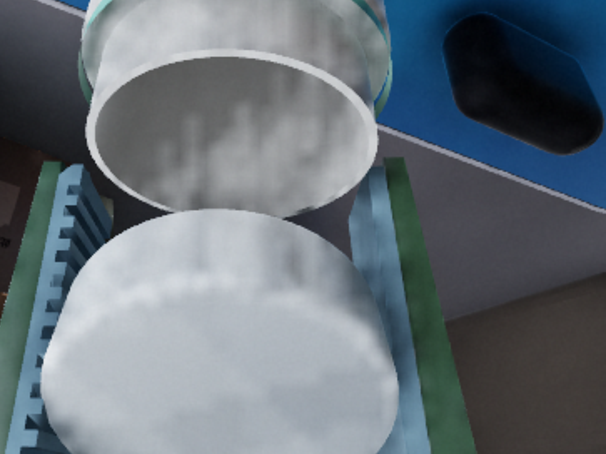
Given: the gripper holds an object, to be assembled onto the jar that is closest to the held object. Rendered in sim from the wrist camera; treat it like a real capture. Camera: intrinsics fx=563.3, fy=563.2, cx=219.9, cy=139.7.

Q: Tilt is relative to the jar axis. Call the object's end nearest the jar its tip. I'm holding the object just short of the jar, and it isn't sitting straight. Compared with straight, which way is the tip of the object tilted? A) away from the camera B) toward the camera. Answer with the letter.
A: A
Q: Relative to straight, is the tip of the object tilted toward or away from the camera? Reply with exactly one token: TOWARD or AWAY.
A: AWAY
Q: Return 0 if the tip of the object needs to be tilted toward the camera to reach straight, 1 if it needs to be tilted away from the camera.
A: 0
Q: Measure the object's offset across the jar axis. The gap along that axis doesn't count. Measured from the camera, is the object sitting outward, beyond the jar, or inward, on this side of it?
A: Outward
